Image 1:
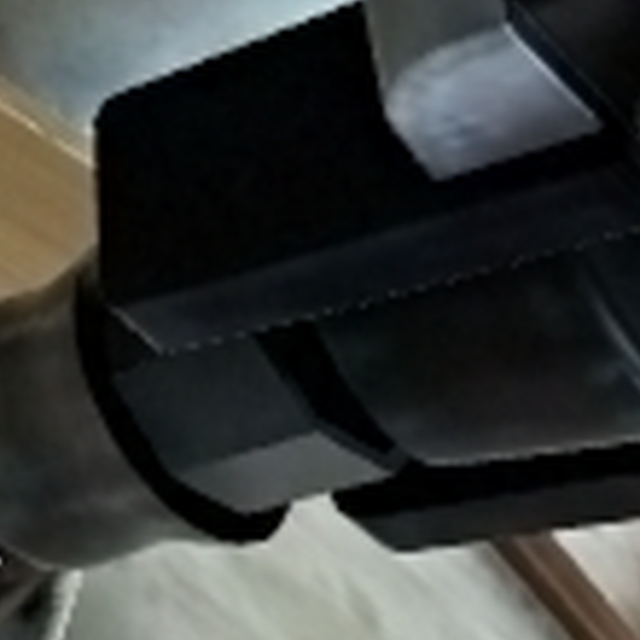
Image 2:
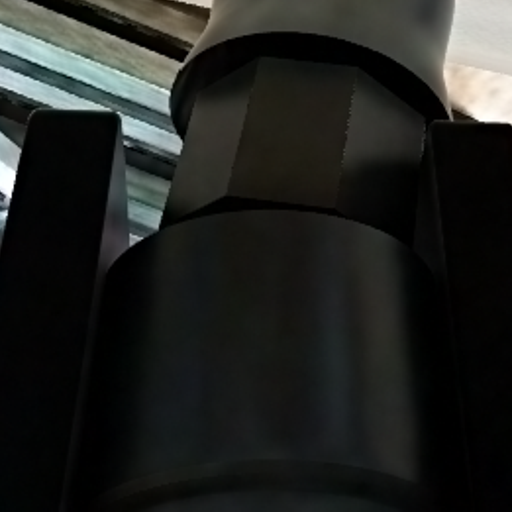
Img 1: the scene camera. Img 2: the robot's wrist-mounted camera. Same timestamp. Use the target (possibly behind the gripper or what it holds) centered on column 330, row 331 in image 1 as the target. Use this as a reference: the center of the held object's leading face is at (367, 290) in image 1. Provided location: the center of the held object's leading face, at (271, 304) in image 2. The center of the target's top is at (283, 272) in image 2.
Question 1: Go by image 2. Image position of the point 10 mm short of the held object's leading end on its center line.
(268, 433)

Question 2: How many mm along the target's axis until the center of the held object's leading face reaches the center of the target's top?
4.1 mm

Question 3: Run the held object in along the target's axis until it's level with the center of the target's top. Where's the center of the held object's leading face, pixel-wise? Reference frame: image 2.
(280, 258)

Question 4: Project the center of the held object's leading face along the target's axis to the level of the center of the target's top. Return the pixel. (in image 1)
(324, 305)

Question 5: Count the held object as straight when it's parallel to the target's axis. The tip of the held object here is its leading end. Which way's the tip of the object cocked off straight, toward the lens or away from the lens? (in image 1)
Toward

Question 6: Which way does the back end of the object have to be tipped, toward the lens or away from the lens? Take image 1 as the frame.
Toward the lens

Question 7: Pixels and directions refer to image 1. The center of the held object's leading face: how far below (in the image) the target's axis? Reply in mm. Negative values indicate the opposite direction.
-2.0

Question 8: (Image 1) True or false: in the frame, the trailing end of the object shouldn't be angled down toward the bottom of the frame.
True

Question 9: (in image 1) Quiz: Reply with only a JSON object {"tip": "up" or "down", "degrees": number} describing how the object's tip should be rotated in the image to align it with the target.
{"tip": "down", "degrees": 6}

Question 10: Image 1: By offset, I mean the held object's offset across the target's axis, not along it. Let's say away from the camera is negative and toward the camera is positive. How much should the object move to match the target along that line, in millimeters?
+1.2 mm

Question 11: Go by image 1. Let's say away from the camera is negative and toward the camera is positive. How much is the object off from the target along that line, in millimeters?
-1.2 mm
